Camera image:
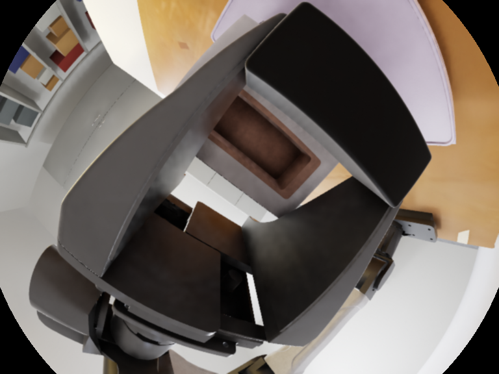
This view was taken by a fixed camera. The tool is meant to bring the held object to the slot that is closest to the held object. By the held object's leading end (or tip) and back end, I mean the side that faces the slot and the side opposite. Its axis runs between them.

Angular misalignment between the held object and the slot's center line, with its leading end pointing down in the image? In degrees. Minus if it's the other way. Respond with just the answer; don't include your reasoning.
-1

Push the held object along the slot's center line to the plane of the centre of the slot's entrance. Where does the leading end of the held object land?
(299, 110)

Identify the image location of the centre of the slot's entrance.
(257, 140)

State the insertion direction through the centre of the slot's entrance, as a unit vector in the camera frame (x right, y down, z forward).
[-0.06, -0.38, 0.92]

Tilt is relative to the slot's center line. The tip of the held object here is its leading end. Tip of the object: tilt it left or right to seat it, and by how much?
Left by 3°

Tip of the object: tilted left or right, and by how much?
Right by 3°

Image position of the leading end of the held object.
(325, 110)

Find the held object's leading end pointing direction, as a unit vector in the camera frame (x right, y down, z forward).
[-0.01, -0.40, 0.92]

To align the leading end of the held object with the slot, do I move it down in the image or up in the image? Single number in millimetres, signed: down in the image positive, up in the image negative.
14.2

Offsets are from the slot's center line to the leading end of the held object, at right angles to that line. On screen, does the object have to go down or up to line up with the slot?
Down

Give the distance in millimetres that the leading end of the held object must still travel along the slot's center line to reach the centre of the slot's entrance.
Can't tell exactly from nearly end-on: probably 21 to 32 mm. A look from the side would help.

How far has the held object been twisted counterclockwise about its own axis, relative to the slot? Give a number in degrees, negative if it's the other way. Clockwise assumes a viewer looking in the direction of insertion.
4

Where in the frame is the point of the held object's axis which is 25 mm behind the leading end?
(371, 115)

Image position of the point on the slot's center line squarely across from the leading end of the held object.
(266, 151)

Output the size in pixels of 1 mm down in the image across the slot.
2.2

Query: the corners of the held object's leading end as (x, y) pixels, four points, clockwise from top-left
(282, 38), (383, 138), (353, 177), (243, 84)
